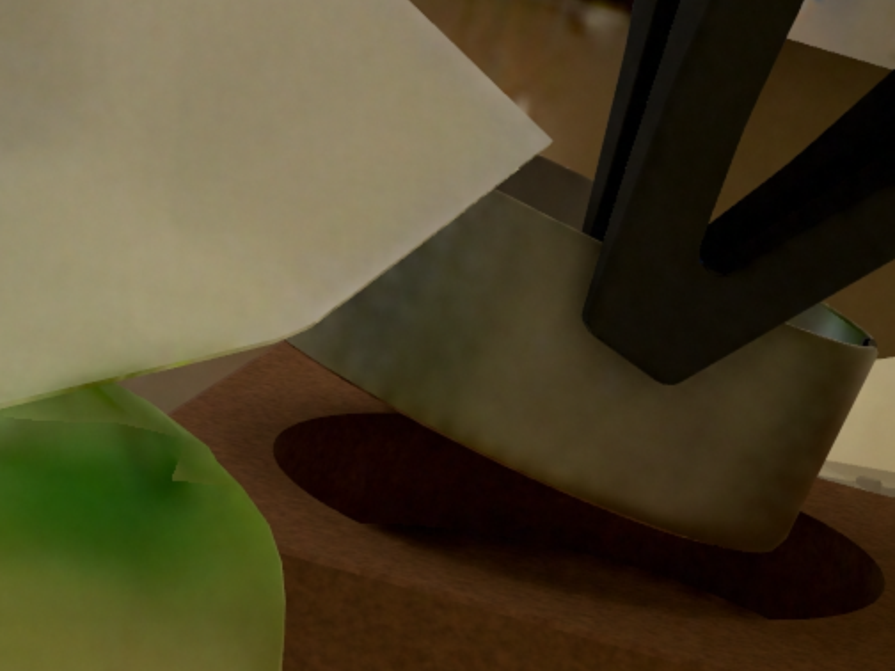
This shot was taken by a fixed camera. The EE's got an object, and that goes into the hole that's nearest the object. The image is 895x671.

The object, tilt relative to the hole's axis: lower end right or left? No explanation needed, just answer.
Left
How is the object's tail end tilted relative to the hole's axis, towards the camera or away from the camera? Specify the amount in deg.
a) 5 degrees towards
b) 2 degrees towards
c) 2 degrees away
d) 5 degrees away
d
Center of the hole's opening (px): x=578, y=510
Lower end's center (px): x=499, y=415
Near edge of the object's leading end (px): x=490, y=462
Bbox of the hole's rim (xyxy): [272, 413, 883, 619]
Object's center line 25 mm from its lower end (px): x=582, y=245
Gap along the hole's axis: 10 mm
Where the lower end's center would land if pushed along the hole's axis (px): x=483, y=485
